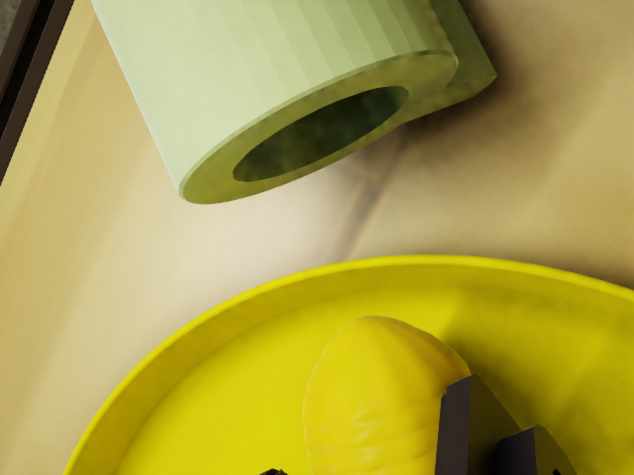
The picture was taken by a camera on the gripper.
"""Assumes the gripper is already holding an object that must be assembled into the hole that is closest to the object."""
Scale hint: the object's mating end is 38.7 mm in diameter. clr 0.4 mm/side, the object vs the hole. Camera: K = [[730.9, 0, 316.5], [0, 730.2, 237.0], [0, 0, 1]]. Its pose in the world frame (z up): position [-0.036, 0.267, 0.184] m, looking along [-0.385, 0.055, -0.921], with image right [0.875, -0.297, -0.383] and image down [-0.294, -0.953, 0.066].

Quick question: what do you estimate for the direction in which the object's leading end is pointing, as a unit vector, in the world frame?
[-0.03, 1.00, -0.02]
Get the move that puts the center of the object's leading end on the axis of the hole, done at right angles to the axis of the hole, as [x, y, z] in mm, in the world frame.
[10.8, 1.7, 3.4]
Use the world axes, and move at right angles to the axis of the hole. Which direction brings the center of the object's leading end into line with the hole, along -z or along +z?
+z
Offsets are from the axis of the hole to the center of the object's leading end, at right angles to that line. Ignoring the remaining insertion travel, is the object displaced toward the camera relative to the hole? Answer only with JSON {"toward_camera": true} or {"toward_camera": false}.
{"toward_camera": false}
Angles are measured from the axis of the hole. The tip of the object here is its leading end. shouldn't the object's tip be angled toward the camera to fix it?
no
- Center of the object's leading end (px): (359, 318)
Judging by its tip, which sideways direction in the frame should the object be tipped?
Left
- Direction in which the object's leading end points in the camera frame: [-0.32, -0.95, 0.08]
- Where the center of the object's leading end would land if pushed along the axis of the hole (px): (284, 163)
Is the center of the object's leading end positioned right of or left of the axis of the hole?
Left
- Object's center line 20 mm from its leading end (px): (390, 410)
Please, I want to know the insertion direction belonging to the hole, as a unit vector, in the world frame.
[-0.15, 0.99, 0.00]
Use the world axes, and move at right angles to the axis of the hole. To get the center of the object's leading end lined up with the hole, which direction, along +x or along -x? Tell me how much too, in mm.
10.8 mm +x
